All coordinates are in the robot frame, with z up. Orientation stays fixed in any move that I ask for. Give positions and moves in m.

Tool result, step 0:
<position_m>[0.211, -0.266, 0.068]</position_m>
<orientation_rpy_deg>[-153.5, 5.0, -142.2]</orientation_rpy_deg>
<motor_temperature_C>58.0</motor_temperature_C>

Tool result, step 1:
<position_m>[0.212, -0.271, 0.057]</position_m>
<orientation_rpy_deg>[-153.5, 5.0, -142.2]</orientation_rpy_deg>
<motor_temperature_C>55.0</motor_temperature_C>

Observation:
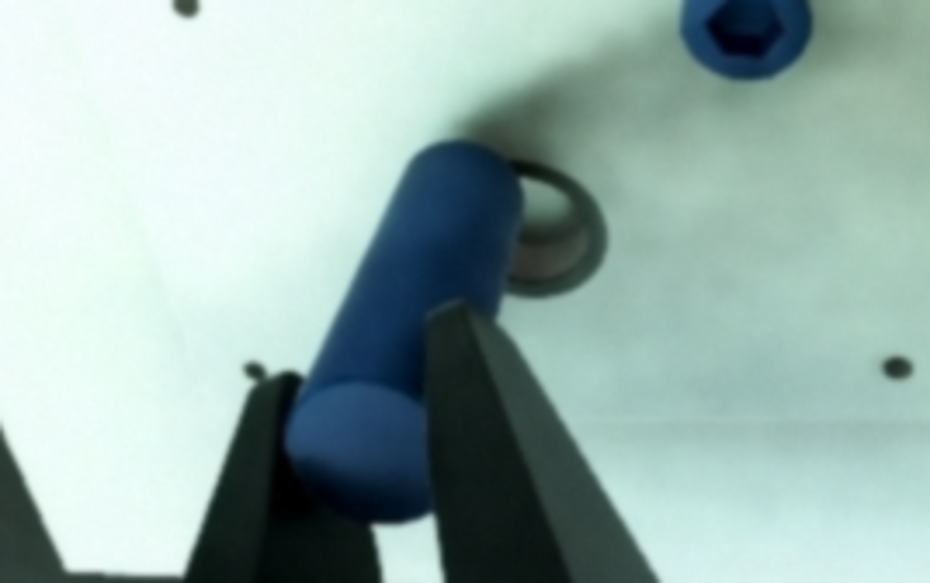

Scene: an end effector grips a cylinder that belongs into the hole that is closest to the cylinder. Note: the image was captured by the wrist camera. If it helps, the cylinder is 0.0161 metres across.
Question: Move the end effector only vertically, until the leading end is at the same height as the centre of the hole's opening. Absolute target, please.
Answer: [0.212, -0.271, 0.052]
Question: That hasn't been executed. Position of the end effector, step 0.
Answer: [0.211, -0.266, 0.068]
